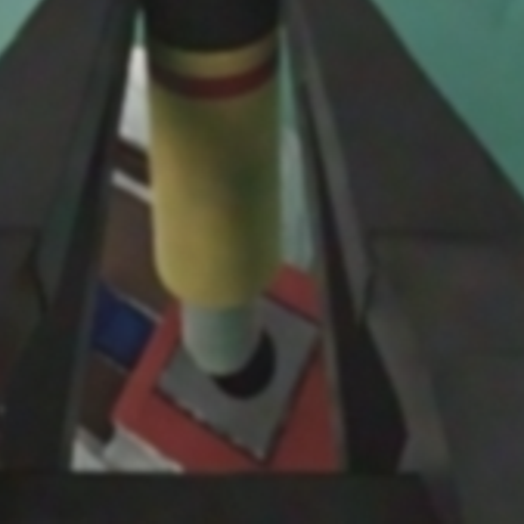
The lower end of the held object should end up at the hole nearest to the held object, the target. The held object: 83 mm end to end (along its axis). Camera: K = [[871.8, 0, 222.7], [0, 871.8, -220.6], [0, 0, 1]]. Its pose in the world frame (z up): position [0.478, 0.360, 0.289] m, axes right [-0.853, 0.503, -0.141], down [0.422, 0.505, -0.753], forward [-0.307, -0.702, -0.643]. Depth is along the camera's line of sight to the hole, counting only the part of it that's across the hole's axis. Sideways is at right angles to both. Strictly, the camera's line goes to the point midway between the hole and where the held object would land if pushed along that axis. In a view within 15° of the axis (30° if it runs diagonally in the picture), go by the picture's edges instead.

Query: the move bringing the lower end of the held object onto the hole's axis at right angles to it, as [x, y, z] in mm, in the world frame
[-3.2, -6.2, 0.0]
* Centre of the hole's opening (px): (242, 358)
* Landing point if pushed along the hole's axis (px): (244, 397)
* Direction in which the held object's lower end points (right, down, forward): [0.02, 0.95, 0.31]
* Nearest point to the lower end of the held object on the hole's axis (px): (220, 301)
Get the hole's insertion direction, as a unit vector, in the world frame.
[0.00, 0.00, -1.00]
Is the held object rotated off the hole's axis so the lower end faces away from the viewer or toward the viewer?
Toward
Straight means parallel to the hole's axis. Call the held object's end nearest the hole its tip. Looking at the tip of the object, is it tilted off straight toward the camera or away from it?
Toward
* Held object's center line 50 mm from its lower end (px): (214, 117)
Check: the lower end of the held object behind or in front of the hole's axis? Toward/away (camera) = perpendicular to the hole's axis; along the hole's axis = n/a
In front
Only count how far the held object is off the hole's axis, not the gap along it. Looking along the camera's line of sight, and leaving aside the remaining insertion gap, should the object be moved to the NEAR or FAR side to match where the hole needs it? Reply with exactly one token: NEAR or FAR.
FAR
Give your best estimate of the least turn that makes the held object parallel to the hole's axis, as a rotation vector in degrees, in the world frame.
[-16, 17, 0]
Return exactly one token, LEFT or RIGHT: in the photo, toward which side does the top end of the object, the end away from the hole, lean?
RIGHT
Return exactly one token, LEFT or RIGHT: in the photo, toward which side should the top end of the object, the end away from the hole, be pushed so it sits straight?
LEFT
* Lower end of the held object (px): (222, 344)
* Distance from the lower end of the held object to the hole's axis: 7.0 mm
